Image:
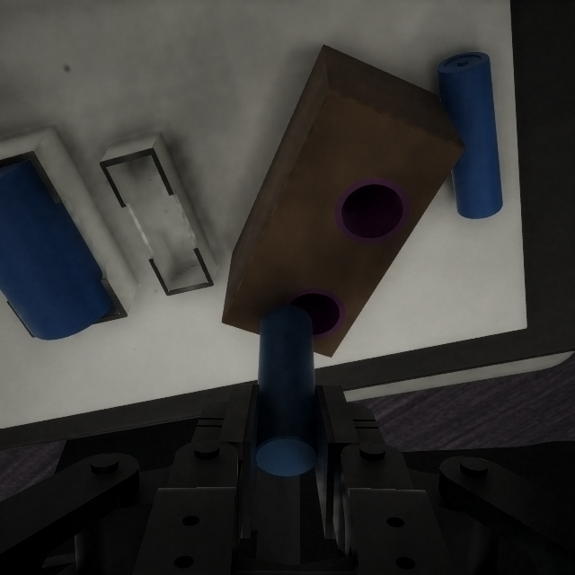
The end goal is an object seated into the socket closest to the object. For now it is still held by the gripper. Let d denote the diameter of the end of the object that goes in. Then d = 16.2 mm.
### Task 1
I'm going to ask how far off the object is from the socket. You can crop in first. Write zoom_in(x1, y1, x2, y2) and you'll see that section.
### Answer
zoom_in(160, 250, 440, 530)
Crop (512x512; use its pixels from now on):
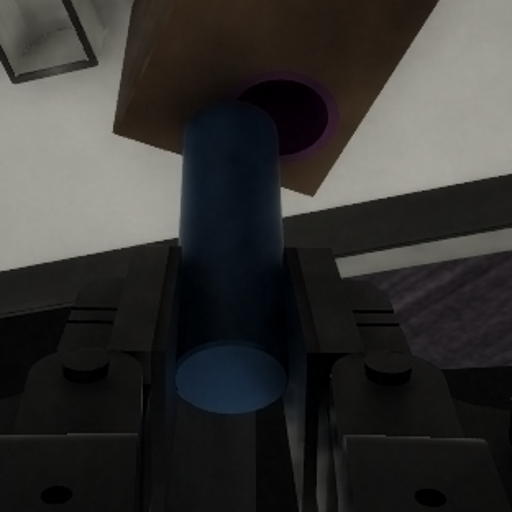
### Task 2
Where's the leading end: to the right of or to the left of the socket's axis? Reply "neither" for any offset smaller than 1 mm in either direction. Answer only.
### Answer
left
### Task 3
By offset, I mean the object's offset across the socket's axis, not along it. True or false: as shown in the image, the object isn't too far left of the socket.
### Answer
False
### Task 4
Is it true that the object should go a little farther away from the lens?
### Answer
No
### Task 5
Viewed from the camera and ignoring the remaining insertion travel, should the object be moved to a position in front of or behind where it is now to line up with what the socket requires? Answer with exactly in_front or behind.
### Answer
in_front
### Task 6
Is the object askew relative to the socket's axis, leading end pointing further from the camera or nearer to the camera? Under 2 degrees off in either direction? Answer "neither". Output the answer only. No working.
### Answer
neither
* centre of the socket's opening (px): (279,118)
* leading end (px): (230,134)
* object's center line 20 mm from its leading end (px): (231,218)
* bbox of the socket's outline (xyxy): [229, 79, 328, 155]
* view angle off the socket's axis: 39.7 degrees
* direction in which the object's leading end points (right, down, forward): [-0.01, -0.61, 0.79]
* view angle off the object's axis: 41.2 degrees
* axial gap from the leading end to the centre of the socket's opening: 2.0 mm
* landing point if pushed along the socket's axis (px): (230,126)
